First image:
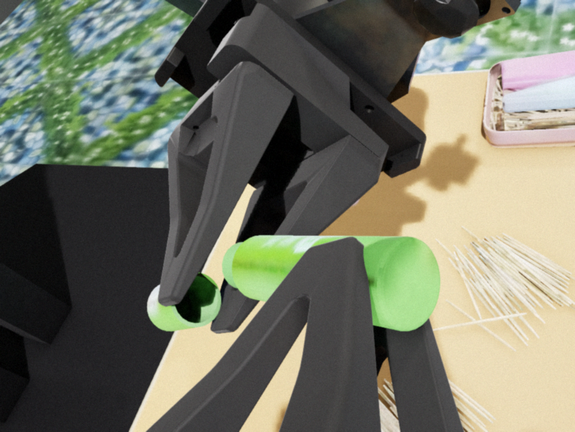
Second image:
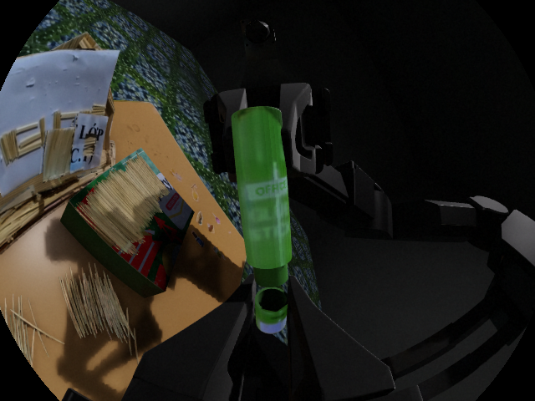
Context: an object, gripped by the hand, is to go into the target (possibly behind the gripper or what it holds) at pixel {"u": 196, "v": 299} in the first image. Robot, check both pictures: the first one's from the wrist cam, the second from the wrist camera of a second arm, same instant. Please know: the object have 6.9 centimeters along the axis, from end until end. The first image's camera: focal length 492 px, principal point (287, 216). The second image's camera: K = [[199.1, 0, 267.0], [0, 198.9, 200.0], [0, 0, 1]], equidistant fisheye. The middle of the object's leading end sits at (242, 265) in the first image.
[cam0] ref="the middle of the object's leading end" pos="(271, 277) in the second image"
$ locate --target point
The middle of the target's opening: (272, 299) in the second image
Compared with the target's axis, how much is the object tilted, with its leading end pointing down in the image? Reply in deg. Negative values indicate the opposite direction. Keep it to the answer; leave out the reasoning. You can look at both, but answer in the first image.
-12
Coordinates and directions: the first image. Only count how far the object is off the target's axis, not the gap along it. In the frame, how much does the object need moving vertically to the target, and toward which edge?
6 mm, toward the bottom edge
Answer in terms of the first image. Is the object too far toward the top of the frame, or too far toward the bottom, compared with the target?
Too far toward the top
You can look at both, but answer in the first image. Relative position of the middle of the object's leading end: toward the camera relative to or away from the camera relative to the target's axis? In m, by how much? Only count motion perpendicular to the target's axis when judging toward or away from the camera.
away, 0.006 m
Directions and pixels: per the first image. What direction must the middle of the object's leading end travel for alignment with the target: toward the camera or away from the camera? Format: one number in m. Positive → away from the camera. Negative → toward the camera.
-0.006
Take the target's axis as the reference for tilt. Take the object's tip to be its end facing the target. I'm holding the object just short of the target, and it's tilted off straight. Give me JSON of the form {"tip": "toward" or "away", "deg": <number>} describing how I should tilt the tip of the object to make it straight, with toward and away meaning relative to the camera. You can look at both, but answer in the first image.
{"tip": "toward", "deg": 3}
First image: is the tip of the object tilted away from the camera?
yes
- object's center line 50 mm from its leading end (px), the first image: (350, 276)
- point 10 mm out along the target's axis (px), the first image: (208, 295)
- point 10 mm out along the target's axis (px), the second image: (272, 287)
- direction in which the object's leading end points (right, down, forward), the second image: [0.09, 0.98, 0.19]
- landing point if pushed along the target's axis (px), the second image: (270, 311)
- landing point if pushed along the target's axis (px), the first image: (207, 277)
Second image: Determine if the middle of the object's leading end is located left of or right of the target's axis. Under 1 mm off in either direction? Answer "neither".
neither
